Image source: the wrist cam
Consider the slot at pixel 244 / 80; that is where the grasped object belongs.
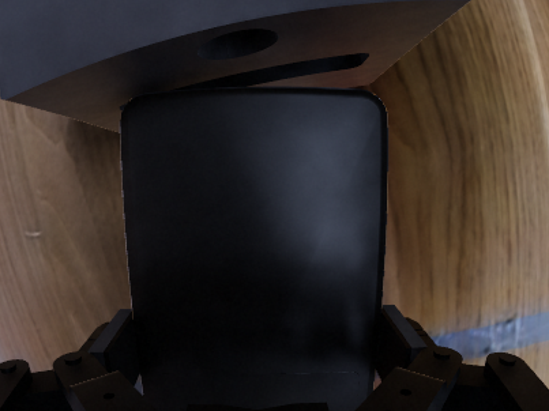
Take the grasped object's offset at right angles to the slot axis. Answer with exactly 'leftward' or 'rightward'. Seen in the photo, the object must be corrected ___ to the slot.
leftward

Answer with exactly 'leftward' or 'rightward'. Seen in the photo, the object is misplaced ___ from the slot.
rightward

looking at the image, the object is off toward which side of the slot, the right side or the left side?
the right side

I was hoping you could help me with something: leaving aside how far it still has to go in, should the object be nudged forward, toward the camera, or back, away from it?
back

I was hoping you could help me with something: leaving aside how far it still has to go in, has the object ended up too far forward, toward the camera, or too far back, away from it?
forward

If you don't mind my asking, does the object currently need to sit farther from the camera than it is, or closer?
farther

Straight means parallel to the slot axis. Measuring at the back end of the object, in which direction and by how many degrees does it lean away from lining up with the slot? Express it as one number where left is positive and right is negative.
+11.4°
